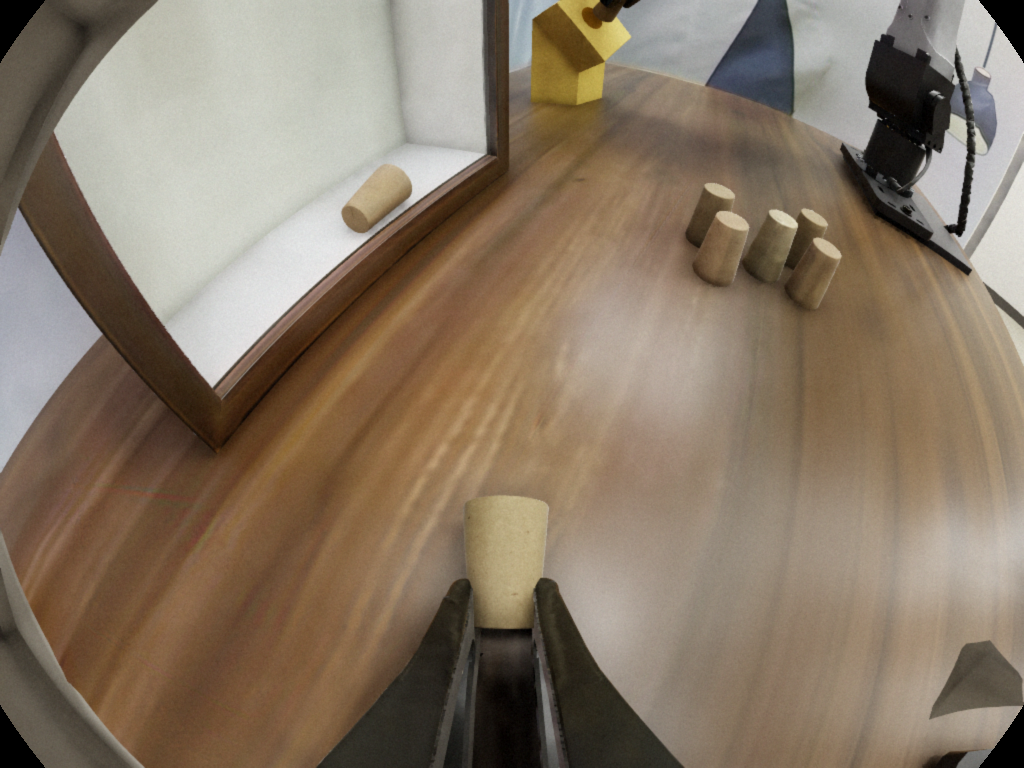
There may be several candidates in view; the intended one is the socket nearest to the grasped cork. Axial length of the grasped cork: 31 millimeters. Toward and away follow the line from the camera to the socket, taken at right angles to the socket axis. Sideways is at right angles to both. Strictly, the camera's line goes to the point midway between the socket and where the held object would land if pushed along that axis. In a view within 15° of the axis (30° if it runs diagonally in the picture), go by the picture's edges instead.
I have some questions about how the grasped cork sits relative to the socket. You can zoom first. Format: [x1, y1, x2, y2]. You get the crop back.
[520, 0, 620, 100]
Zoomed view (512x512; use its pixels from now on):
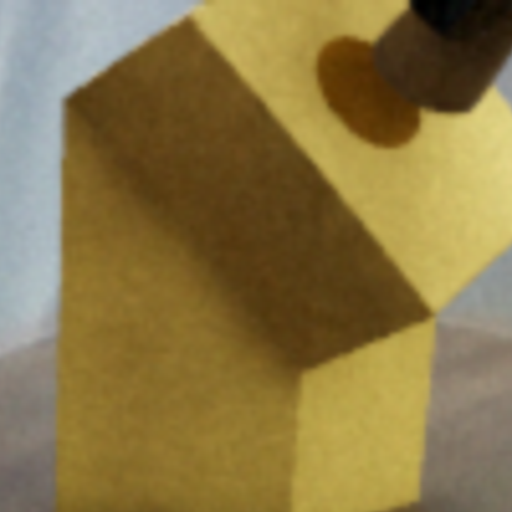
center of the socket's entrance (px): (369, 92)

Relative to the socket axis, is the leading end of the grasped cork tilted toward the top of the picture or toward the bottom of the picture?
down
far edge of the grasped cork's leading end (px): (460, 54)
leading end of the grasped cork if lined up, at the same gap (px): (411, 70)
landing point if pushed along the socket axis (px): (385, 93)
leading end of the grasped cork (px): (427, 72)
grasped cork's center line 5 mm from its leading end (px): (440, 56)

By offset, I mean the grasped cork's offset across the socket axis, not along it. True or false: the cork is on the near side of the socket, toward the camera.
False

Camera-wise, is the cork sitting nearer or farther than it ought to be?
farther
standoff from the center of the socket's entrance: 10.8 mm
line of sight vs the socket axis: 51°
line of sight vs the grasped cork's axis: 50°
